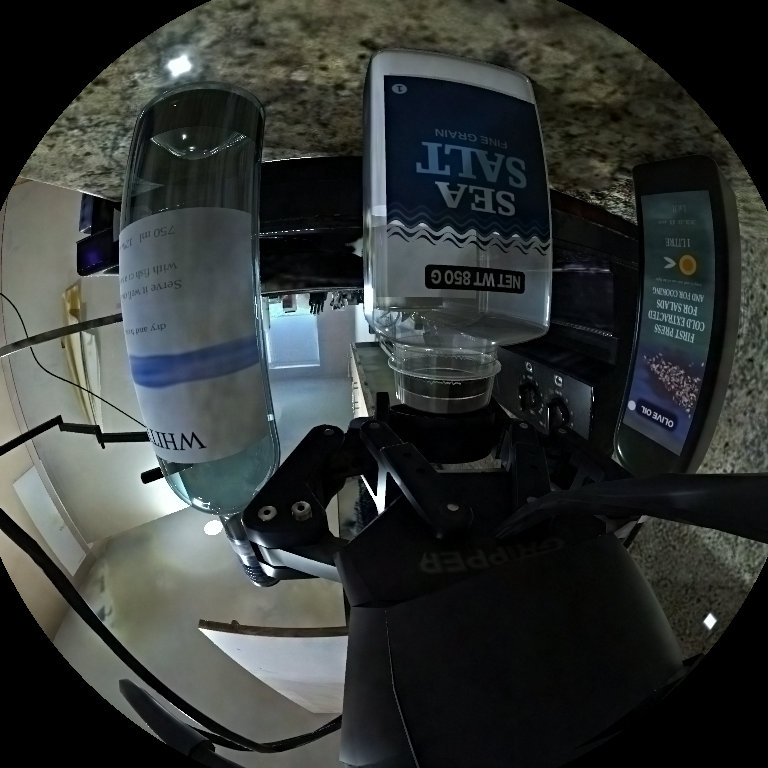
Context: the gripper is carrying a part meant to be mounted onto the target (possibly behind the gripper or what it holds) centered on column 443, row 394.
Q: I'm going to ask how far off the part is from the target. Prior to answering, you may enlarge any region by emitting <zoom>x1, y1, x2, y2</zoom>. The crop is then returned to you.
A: <zoom>350, 320, 530, 500</zoom>
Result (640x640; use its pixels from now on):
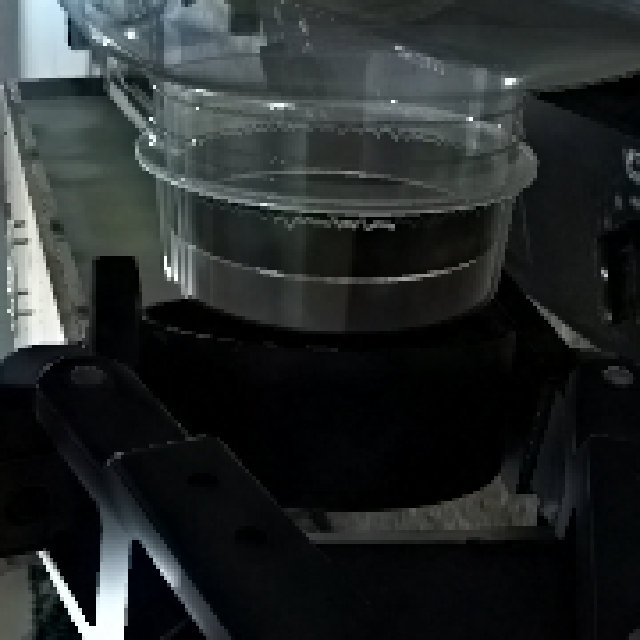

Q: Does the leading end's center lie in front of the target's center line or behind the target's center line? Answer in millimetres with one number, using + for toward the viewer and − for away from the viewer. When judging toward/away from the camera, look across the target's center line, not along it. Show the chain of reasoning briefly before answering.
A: Leading end at (325, 317), target at (330, 265)
Gap along the axis ≈ 7.1 mm
Pushed straight on, it lands at (328, 271)
Its miss has a component of 6.1 px toward the viewer
Scale that way ≈ 2.48 px/mm
Offset = 6.1 / 2.48 = 2.5 mm
Answer: 2.5

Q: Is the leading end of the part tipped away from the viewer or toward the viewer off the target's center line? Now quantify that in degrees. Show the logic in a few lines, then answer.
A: Leading end at (325, 317)
20 mm back along its center line: (317, 452)
If it were straight, that would be at (316, 438)
The difference has a component of 17.8 px toward the viewer
At about 3.38 px/mm, that's 17.8 / 3.38 = 5.3 mm
Its tail end leans asin(5.3 / 20) = 15° that way, so its leading end points away from the viewer
Answer: away, 15 degrees
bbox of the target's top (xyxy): [161, 213, 497, 335]
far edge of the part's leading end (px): (327, 295)
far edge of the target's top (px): (333, 213)
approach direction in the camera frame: [-0.01, -0.95, -0.32]
